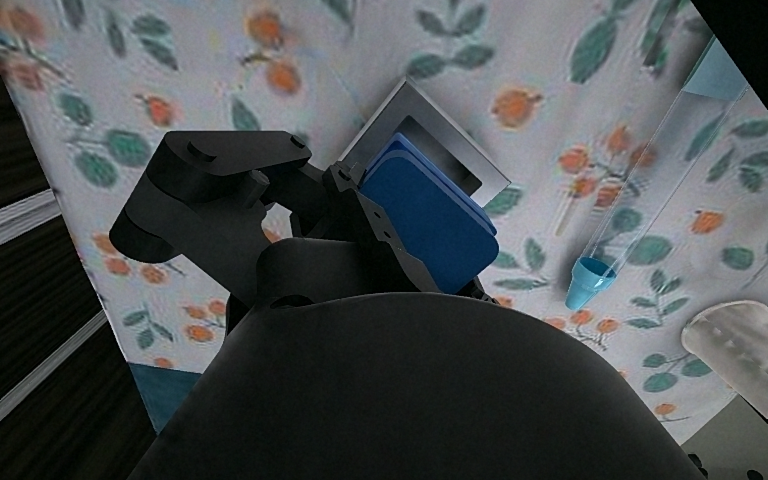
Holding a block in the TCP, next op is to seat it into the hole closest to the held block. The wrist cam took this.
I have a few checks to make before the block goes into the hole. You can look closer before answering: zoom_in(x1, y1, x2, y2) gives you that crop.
zoom_in(290, 90, 570, 370)
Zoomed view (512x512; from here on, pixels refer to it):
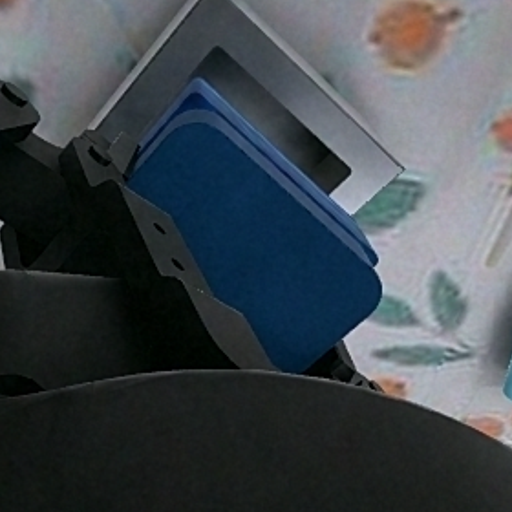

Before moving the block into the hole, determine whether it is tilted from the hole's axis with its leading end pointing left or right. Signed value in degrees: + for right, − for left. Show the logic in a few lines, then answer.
Leading end at (206, 227)
30 mm back along its center line: (206, 267)
If it were straight, that would be at (206, 279)
The difference has a component of 0.0 px right
At about 3.85 px/mm, that's 0.0 / 3.85 = 0.0 mm
Its back end leans asin(0.0 / 30) = 0° that way
So: 0

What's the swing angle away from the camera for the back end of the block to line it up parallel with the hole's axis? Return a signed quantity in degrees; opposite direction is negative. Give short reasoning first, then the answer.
Leading end at (206, 227)
30 mm back along its center line: (206, 267)
If it were straight, that would be at (206, 279)
The difference has a component of 11.2 px toward the camera
At about 3.3 px/mm, that's 11.2 / 3.3 = 3.4 mm
Its back end leans asin(3.4 / 30) = 7° that way, so its leading end points away from the camera
So: 7

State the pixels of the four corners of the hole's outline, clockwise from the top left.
(216, 42), (355, 171), (228, 287), (95, 185)

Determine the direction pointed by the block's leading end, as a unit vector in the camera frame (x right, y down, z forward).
[0.06, -0.41, 0.91]

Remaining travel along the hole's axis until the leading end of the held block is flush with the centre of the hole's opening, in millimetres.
39.7 mm

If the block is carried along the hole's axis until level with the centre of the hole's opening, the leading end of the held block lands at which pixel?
(207, 178)

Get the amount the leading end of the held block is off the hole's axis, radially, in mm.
5.6
